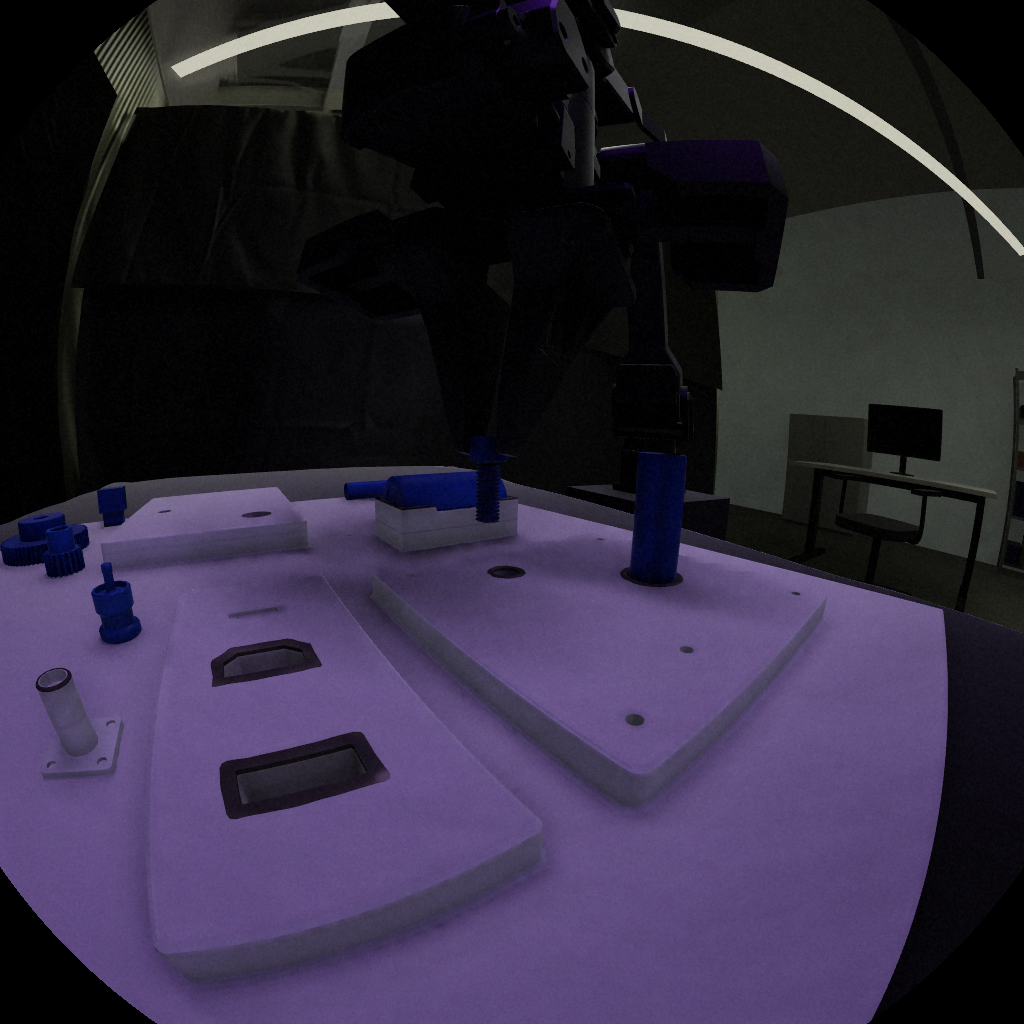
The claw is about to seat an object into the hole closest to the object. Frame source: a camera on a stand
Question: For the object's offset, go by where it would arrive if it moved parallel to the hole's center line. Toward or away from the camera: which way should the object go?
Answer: Toward the camera
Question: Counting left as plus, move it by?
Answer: -6.6 mm
